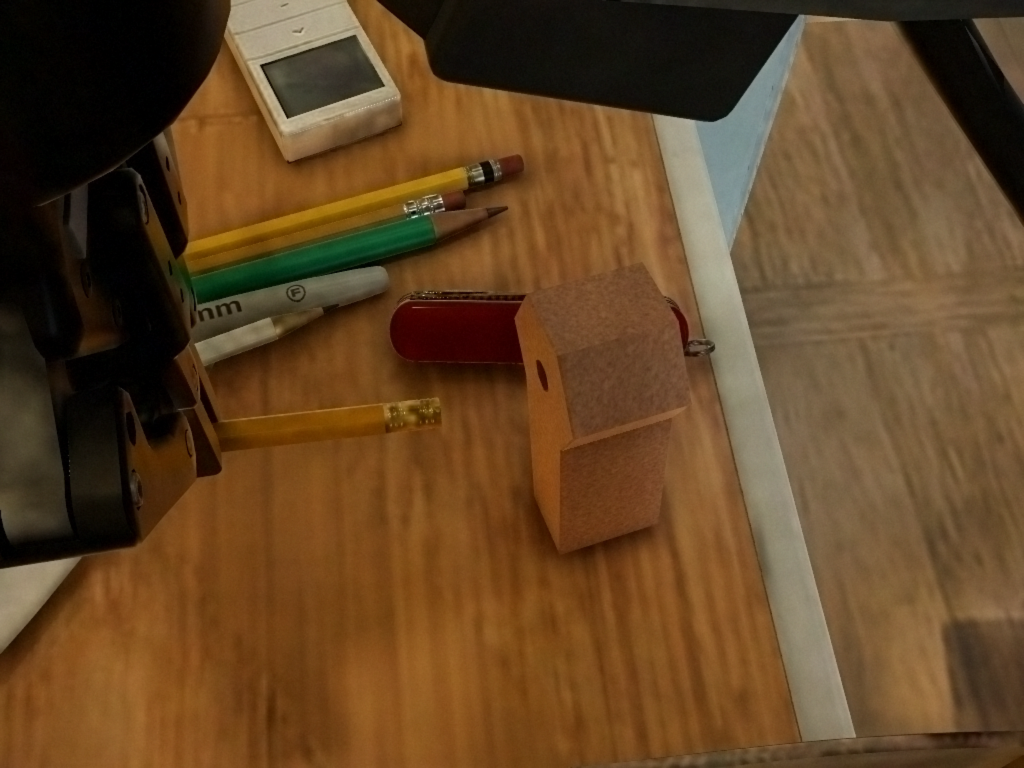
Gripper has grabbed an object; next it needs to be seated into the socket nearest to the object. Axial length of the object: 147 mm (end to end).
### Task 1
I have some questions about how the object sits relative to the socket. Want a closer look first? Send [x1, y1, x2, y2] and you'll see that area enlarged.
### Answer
[280, 240, 580, 540]
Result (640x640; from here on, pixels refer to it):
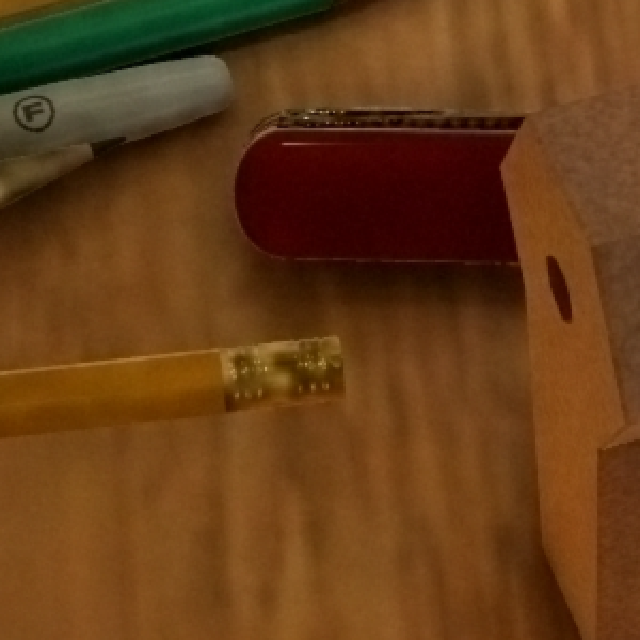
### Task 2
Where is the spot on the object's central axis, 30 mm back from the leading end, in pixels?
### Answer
(72, 397)
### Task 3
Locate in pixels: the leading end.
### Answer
(341, 367)
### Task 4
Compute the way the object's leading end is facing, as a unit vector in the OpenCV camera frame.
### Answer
[0.99, -0.11, 0.13]
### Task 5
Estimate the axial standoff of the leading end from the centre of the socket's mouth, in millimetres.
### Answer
25.8 mm
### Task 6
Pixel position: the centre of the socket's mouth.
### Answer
(559, 289)
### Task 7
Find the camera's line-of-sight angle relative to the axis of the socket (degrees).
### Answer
78 degrees
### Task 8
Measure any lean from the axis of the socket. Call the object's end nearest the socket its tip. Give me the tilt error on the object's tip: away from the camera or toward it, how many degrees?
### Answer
Toward the camera, 3°
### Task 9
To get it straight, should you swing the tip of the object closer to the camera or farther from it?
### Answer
farther
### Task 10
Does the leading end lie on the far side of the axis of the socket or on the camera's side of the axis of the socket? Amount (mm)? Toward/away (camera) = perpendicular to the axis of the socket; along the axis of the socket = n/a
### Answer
Far side, 4.1 mm
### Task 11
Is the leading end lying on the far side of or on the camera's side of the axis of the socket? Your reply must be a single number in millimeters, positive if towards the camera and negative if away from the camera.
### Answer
-4.1
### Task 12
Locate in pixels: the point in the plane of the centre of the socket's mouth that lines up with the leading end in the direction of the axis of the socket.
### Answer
(556, 305)
